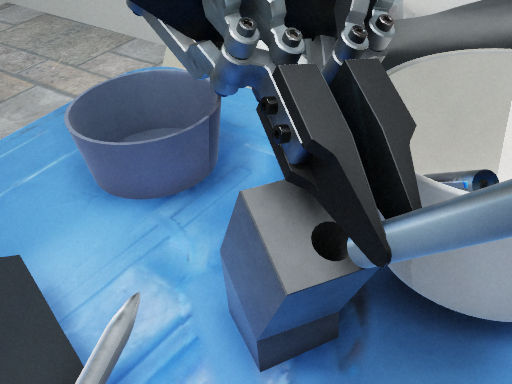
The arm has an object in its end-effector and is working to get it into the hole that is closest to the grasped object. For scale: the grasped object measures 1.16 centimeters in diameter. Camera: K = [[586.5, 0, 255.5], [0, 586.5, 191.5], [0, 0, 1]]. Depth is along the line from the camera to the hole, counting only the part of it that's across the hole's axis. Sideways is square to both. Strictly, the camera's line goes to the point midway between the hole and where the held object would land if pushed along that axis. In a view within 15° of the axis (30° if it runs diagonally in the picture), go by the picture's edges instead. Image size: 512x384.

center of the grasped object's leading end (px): x=364, y=248
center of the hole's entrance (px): x=332, y=241
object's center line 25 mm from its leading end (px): x=420, y=232
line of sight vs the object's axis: 34°
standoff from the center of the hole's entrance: 4 mm
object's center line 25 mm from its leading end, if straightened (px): x=399, y=205
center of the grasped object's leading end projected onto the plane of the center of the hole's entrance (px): x=360, y=253
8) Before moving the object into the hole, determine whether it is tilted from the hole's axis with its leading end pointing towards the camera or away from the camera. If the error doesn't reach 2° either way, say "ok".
away
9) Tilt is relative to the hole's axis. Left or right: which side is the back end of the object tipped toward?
Right
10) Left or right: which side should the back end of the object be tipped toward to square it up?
Left
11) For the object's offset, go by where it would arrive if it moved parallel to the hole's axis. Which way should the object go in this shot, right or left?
It should go left.
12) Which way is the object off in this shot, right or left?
It's off to the right.
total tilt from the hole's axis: 19°
